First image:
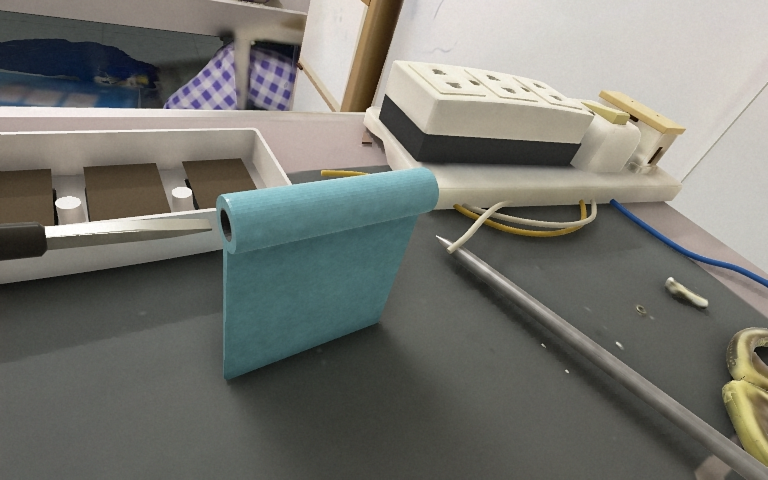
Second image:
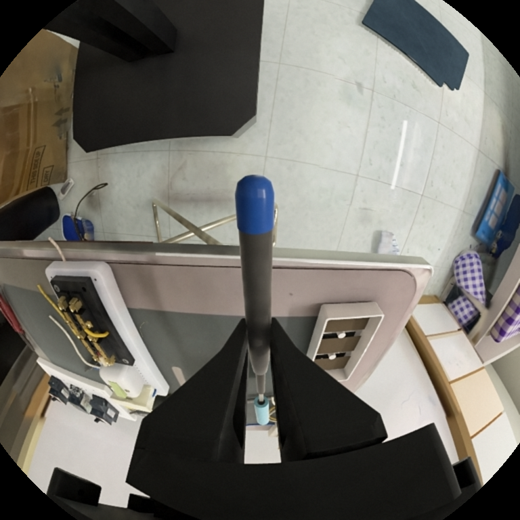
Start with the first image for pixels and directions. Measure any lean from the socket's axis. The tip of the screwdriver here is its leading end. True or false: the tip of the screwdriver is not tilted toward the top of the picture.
True
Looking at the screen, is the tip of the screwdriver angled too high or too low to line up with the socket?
Too low
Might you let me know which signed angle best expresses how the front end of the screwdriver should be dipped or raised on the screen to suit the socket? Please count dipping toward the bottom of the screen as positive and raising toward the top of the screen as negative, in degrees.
-5°
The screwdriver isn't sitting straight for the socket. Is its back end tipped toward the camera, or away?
Toward
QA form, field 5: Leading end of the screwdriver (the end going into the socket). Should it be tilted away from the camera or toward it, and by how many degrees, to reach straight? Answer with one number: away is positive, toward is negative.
-3°
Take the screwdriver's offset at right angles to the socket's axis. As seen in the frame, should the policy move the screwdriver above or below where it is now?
Below
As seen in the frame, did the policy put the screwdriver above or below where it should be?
Above
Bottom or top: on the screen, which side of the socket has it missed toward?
top
